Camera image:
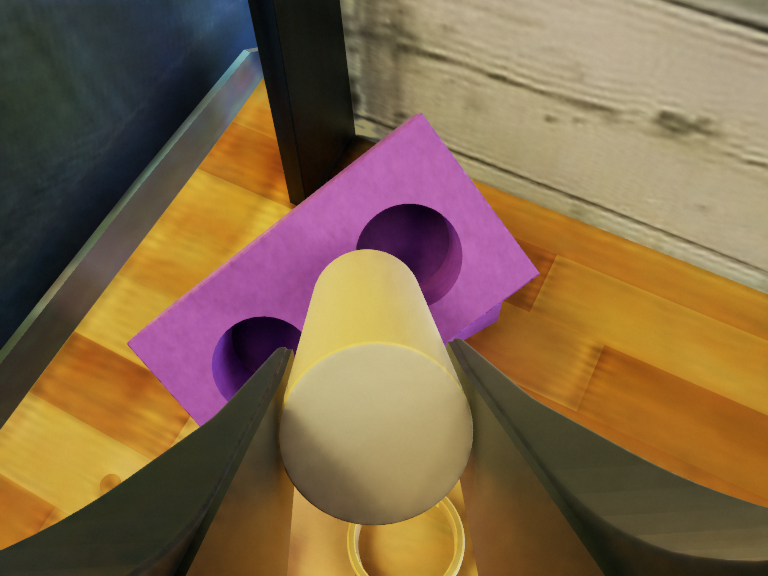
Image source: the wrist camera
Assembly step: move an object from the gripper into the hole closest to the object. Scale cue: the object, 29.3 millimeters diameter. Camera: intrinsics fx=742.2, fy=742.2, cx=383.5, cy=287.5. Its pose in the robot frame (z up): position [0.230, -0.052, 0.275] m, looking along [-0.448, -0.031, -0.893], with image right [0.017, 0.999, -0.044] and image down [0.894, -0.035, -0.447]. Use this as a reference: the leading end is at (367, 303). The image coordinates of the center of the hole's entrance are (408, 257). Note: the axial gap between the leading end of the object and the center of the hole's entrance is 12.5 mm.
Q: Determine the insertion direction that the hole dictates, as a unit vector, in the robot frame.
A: [-0.62, -0.05, -0.78]

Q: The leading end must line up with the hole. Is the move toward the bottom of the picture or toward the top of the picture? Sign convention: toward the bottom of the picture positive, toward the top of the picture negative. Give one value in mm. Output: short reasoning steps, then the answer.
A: Leading end at (367, 303), hole at (408, 257)
Gap along the axis ≈ 12.5 mm
Pushed straight in, it lands at (366, 293)
Its miss has a component of 35.5 px toward the bottom of the picture
Scale that way ≈ 3.47 px/mm
Offset = 35.5 / 3.47 = 10.2 mm
So: -10.2

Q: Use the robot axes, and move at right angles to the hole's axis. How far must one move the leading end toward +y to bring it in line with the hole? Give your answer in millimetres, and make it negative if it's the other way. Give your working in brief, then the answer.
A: Move to the right ≈ 11.9 mm, along [0.00, 1.00, -0.06]
Move toward the bottom of the picture ≈ -10.2 mm, along [0.78, -0.04, -0.62]
y: 11.9 × 1.0 + -10.2 × -0.04 = 12.3 mm
So: 12.3

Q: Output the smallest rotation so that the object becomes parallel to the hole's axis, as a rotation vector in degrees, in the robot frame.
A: [0, 0, 0]

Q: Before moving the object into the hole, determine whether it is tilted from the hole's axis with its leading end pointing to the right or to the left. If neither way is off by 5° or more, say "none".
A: none

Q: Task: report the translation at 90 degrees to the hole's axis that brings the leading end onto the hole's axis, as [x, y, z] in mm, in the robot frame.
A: [-8.0, 12.3, 5.6]

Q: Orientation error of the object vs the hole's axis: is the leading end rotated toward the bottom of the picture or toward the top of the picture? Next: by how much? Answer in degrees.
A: 0°
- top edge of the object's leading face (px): (366, 248)
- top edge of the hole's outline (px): (409, 203)
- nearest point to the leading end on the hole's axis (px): (411, 265)
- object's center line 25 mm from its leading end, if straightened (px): (367, 327)
